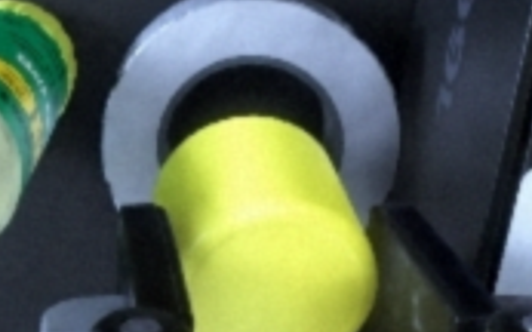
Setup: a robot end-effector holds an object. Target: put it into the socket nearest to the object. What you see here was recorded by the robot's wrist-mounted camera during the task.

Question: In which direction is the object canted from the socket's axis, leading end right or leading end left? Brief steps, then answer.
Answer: Leading end at [244, 198]
20 mm back along its center line: [264, 261]
If it were straight, that would be at [251, 237]
The difference has a component of 15.4 px right
At about 6.64 px/mm, that's 15.4 / 6.64 = 2.3 mm
Its back end leans asin(2.3 / 20) = 7° that way, so its leading end points left
=> Left
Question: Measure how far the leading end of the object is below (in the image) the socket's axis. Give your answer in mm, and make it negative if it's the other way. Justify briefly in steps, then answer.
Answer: Leading end at [244, 198], socket at [249, 146]
Gap along the axis ≈ 37.9 mm
Pushed straight in, it lands at [234, 141]
Its miss has a component of 4.1 px up in the image
Scale that way ≈ 4.79 px/mm
Offset = 4.1 / 4.79 = 0.9 mm
=> -0.9
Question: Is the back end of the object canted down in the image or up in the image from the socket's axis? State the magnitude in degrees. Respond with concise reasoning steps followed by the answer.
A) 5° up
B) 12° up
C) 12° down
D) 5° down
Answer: Leading end at [244, 198]
20 mm back along its center line: [264, 261]
If it were straight, that would be at [251, 237]
The difference has a component of 24.9 px down in the image
At about 6.15 px/mm, that's 24.9 / 6.15 = 4.0 mm
Its back end leans asin(4.0 / 20) = 12° that way, so its leading end points up in the image
=> C
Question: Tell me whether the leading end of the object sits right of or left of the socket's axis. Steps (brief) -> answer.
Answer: Leading end at [244, 198], socket at [249, 146]
Gap along the axis ≈ 37.9 mm
Pushed straight in, it lands at [234, 141]
Its miss has a component of 14.5 px left
Scale that way ≈ 5.02 px/mm
Offset = 14.5 / 5.02 = 2.9 mm
=> Left
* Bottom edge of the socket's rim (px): [244, 225]
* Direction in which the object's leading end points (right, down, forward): [0.01, -0.48, 0.88]
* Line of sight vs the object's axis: 31°
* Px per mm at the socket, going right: 5.0
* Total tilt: 13°
